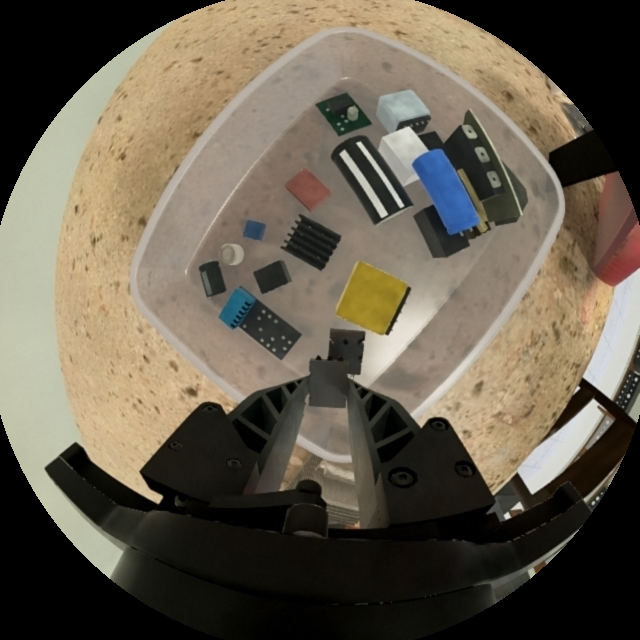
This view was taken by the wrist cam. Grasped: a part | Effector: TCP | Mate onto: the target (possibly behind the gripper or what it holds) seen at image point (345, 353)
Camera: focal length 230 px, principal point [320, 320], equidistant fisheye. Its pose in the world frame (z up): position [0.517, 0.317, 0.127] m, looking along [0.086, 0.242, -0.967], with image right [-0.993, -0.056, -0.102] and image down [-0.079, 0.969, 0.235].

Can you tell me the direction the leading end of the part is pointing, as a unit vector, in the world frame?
[0.02, 0.11, -0.99]
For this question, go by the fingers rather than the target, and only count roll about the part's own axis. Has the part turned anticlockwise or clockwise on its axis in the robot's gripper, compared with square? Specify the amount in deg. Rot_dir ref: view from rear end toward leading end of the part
1° anticlockwise
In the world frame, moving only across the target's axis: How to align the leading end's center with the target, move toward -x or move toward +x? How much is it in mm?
7.9 mm -x
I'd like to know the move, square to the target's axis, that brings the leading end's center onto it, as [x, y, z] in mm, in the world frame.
[-7.9, -11.6, 0.0]
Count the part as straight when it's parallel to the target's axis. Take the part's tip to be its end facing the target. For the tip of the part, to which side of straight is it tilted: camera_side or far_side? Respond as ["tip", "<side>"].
["tip", "far_side"]
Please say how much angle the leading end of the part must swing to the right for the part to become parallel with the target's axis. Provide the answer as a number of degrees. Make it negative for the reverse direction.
1
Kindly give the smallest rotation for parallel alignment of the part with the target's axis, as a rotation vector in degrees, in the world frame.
[-6, 1, 0]
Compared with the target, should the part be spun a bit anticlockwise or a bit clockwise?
clockwise
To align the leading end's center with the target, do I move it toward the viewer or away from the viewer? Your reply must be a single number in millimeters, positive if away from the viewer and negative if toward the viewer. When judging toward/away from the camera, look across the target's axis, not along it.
-11.4
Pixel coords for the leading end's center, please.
[328, 382]
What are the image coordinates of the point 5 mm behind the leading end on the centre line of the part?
[328, 385]
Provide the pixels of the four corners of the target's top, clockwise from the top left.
[329, 330], [366, 333], [360, 375], [326, 372]
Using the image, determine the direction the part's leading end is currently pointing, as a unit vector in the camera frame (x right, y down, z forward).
[0.08, -0.13, 0.99]
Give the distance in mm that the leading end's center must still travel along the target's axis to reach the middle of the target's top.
13.1 mm
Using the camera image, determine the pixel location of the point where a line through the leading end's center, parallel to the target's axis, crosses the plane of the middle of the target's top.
[330, 371]
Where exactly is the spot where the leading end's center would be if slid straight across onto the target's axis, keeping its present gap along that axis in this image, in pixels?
[345, 363]
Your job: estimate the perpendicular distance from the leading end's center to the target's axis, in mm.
14.0
